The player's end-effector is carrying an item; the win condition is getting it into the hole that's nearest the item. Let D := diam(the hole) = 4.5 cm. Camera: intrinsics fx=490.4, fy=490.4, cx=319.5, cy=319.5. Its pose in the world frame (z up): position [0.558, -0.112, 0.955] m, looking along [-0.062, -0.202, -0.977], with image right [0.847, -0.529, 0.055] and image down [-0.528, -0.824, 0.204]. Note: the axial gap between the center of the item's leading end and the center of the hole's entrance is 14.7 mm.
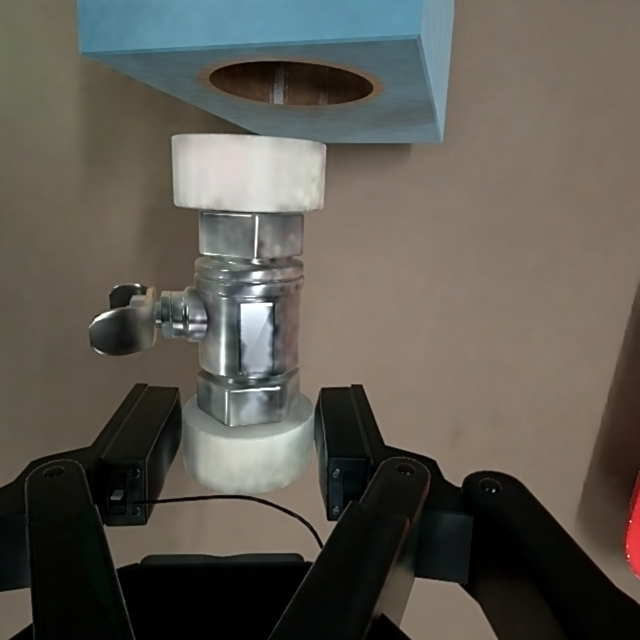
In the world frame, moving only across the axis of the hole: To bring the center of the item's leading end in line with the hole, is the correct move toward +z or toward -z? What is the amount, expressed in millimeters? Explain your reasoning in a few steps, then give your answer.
Move to the right ≈ 11.3 mm, along [0.82, -0.56, -0.05]
Move away from the viewer ≈ -3.0 mm, along [-0.04, 0.03, -1.00]
z: 11.3 × -0.05 + -3.0 × -1.0 = 2.4 mm
Final answer: +z, 2.4 mm
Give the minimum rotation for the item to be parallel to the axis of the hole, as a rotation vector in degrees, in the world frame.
[-3, 2, 0]
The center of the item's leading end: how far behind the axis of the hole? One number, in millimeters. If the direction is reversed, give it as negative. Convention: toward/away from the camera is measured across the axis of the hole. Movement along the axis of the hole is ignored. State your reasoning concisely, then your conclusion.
Leading end at (250, 141), hole at (292, 86)
Gap along the axis ≈ 14.7 mm
Pushed straight in, it lands at (251, 86)
Its miss has a component of 2.8 px away from the viewer
Scale that way ≈ 0.92 px/mm
Offset = 2.8 / 0.92 = 3.0 mm
Final answer: 3.0
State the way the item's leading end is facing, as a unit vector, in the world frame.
[0.56, 0.83, 0.07]
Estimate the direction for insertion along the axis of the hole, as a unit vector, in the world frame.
[0.57, 0.82, 0.00]
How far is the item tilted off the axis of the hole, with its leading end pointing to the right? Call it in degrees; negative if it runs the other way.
0
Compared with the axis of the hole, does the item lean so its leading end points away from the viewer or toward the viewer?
Toward
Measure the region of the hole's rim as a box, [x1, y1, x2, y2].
[209, 60, 373, 105]
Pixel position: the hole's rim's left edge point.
(209, 80)
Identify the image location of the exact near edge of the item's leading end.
(247, 134)
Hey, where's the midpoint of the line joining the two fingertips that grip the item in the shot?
(252, 404)
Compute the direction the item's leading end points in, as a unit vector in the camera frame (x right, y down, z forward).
[0.04, -0.96, -0.27]
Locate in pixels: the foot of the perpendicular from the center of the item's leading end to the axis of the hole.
(290, 142)
